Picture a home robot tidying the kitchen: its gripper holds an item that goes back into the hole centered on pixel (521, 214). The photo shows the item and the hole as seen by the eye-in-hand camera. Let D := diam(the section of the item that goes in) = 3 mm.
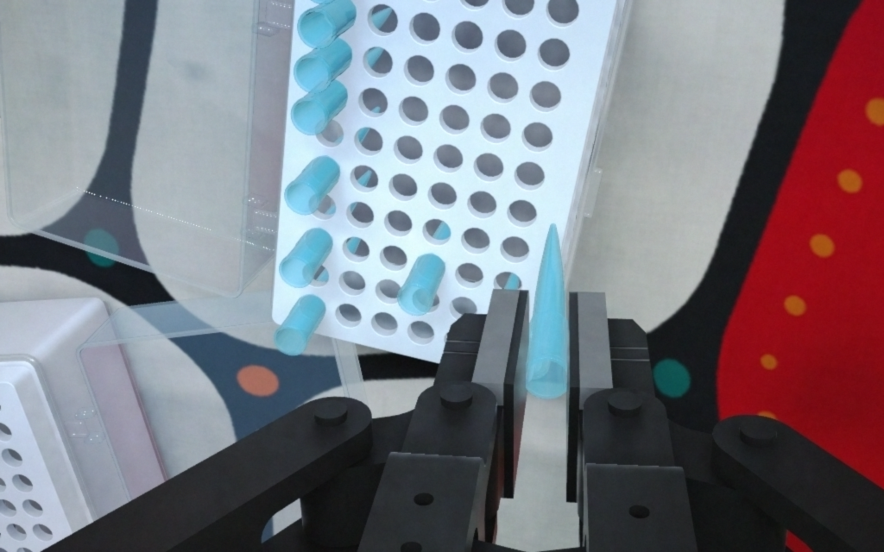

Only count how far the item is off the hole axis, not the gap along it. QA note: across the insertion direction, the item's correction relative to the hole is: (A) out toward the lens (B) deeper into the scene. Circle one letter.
B
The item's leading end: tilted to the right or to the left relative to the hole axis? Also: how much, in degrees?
Left, 5°
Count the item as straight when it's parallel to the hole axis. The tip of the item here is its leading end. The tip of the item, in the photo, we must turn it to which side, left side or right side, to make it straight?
right
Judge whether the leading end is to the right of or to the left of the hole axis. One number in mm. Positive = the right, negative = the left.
+8.5
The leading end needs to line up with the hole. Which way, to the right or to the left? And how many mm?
Left, 8.5 mm
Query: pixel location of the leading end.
(553, 225)
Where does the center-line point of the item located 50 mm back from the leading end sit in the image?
(549, 323)
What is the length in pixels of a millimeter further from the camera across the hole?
3.6
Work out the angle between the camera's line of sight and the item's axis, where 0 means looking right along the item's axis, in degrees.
24°
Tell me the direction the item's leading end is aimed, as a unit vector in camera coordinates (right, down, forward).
[0.12, -0.45, 0.89]
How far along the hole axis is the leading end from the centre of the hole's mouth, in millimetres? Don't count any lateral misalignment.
7.3 mm
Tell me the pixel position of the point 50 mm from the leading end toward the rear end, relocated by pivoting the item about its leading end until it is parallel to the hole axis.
(525, 321)
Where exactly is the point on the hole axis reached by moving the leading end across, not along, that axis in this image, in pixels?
(517, 225)
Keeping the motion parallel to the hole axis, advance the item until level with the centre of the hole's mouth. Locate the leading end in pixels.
(556, 214)
